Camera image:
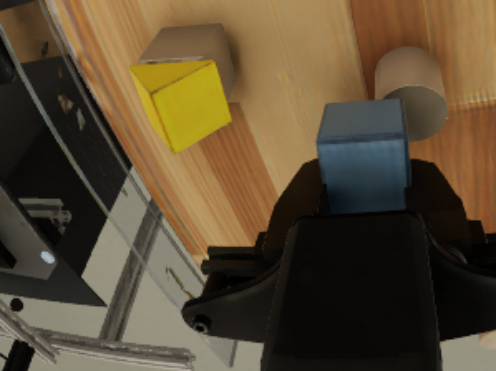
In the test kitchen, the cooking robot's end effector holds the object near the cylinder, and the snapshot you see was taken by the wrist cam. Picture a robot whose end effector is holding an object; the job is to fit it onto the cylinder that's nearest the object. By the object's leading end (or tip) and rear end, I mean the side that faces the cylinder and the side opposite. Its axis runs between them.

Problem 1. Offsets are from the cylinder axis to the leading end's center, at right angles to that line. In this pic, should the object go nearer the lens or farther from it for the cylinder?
Nearer

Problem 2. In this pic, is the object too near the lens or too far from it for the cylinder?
Too far

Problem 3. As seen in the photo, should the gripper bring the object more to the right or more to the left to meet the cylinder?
It should bring it more to the right.

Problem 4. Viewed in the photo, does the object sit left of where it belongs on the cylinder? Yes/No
Yes

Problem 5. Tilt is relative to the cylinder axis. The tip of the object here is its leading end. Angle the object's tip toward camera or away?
toward

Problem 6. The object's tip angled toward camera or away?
away

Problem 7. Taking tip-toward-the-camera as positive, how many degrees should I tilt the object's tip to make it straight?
13 degrees
